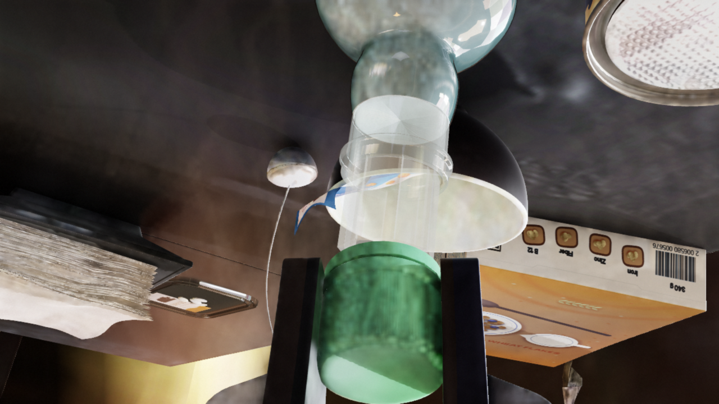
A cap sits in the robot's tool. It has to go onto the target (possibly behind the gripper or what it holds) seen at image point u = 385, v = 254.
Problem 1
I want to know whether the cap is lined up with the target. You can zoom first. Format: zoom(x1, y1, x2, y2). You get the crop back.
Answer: zoom(310, 174, 540, 404)
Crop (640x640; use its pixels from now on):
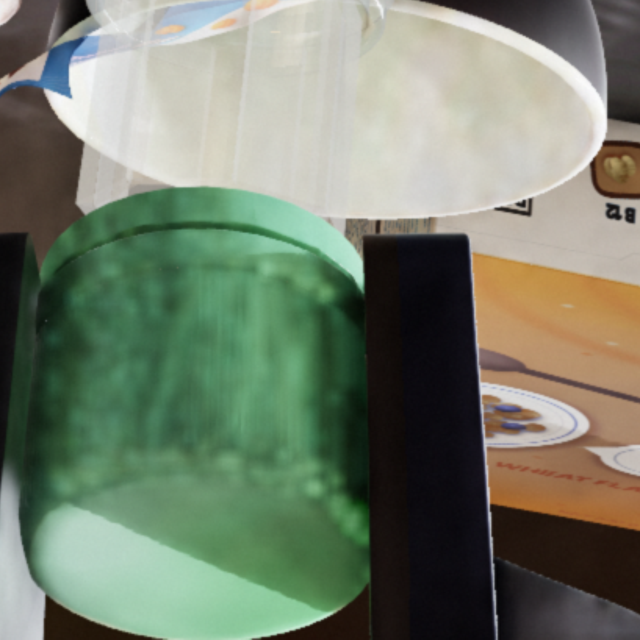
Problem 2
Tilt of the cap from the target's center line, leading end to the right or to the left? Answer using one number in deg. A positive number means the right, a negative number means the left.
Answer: -4
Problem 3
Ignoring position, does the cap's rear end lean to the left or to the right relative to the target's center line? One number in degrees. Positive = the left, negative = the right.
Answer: -4
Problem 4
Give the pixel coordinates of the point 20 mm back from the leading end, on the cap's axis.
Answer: [198, 527]
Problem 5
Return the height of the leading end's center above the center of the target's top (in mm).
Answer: 5.1 mm
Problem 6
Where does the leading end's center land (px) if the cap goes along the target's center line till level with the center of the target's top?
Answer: [210, 226]
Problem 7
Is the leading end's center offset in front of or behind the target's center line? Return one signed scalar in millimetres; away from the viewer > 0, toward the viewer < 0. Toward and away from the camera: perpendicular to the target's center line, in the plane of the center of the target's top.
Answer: 0.5
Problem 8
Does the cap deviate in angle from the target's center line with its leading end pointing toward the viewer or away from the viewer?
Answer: Away
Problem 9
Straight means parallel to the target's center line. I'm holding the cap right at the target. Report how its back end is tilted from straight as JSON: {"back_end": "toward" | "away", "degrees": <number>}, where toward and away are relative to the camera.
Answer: {"back_end": "toward", "degrees": 20}
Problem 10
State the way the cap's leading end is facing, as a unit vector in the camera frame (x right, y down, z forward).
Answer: [0.04, -0.72, 0.69]
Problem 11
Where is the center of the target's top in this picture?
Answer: [210, 224]
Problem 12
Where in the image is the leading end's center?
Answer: [203, 290]
